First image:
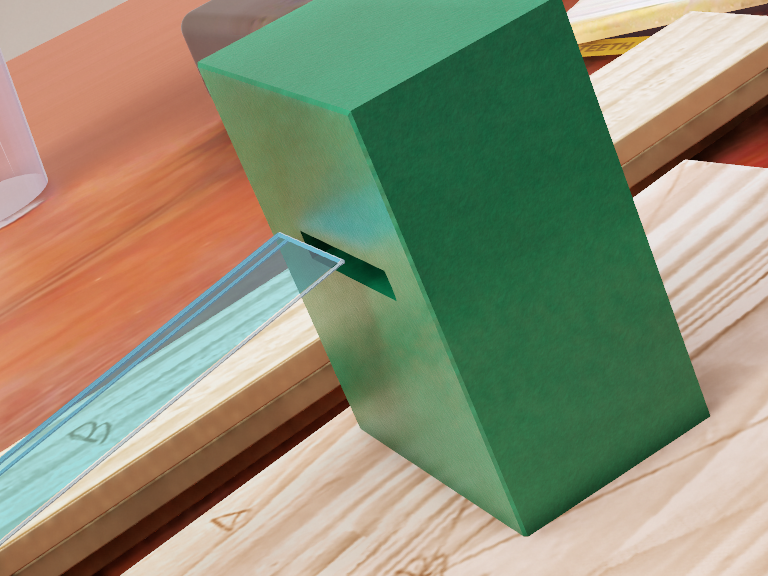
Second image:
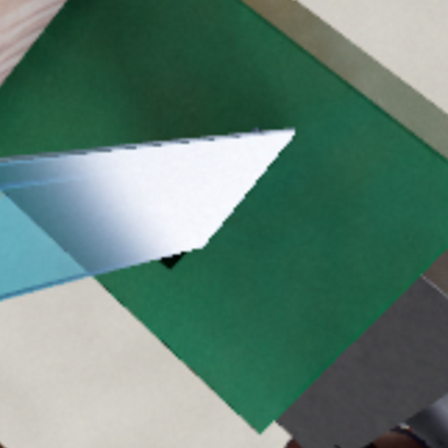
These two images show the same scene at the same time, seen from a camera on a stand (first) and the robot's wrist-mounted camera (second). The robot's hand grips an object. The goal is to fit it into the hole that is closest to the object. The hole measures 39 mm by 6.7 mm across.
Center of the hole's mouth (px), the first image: [346, 264]
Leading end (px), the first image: [311, 245]
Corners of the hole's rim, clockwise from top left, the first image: [299, 230], [384, 271], [397, 301], [311, 258]
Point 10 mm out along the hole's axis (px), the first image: [303, 289]
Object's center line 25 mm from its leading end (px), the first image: [213, 326]
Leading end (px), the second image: [247, 188]
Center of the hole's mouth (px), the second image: [212, 199]
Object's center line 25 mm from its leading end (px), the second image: [203, 196]
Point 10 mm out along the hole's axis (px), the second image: [201, 208]
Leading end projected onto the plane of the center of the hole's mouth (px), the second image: [249, 186]
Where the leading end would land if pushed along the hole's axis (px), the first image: [322, 239]
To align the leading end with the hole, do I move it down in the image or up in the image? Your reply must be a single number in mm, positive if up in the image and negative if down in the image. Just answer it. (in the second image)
-4.0
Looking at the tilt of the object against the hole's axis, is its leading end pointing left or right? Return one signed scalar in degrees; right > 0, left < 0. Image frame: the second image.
8
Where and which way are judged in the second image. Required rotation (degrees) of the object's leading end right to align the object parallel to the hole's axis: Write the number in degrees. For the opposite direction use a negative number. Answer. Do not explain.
-8
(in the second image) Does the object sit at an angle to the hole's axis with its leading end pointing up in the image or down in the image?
Down
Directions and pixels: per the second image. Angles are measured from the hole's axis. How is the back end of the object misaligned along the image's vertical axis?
Tilted up
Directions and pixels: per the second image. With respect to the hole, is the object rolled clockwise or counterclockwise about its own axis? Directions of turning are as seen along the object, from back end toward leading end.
Counterclockwise
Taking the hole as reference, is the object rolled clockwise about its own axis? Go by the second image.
No
